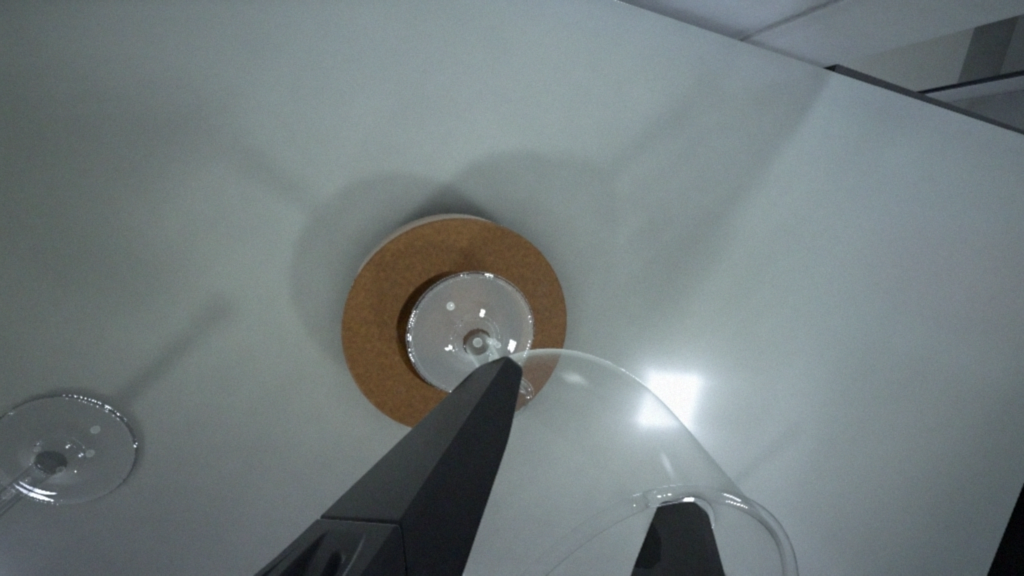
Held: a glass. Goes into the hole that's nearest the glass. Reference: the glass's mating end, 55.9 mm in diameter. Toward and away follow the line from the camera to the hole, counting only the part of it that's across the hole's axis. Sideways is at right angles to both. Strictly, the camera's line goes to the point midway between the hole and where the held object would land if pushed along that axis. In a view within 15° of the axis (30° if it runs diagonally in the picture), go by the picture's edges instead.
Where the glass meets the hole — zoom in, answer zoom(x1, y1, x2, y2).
zoom(180, 106, 650, 576)
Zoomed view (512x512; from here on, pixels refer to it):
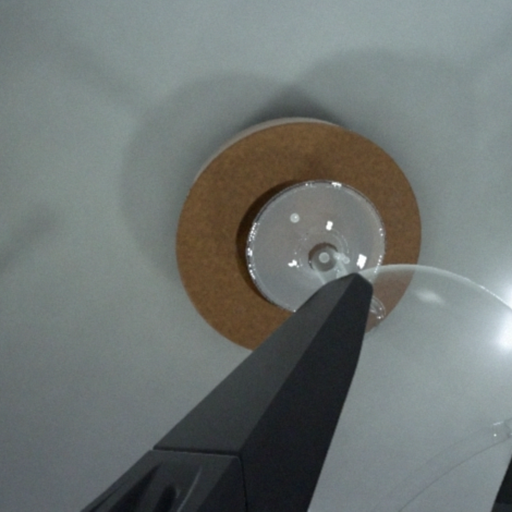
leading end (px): (318, 248)
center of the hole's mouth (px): (306, 246)
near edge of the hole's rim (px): (276, 185)
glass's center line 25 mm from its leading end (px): (330, 270)
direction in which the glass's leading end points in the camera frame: [-0.26, -0.22, 0.94]
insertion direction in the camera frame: [-0.25, -0.22, 0.94]
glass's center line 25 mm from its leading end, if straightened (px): (330, 270)
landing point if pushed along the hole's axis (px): (312, 236)
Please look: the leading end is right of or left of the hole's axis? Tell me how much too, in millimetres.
3.9 mm right
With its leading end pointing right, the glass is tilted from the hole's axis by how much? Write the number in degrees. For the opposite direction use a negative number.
-0.1
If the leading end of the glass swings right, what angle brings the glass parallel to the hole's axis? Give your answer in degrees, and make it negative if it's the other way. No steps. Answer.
0.1
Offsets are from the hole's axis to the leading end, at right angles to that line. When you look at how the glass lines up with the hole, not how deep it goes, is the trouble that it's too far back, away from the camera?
No
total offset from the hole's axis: 4.9 mm
